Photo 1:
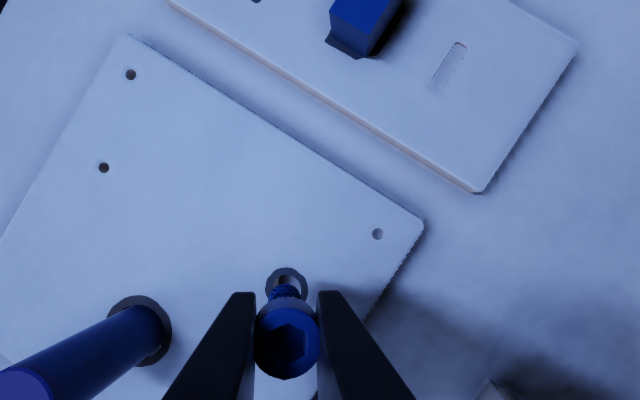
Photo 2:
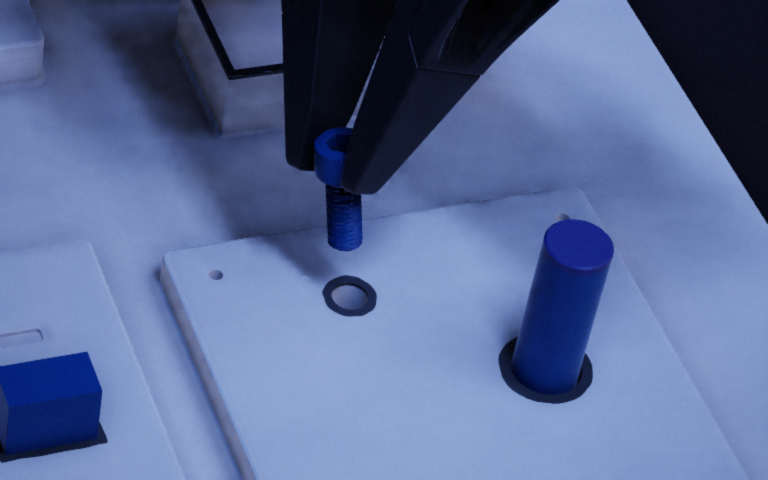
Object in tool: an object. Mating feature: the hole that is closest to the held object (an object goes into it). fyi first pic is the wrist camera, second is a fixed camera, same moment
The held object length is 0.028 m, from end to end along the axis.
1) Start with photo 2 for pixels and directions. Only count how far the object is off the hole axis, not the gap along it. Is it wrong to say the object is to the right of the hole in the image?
Yes

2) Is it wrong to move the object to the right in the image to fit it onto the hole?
No

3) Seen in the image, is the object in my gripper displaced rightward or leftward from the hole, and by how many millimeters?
Leftward, 3.5 mm

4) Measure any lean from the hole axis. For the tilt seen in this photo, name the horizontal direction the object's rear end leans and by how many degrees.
Left, 10°

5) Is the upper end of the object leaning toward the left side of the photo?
Yes

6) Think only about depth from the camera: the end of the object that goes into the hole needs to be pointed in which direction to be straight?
Away from the camera

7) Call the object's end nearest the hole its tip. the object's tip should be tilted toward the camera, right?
no

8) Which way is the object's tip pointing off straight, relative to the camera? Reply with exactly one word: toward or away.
toward
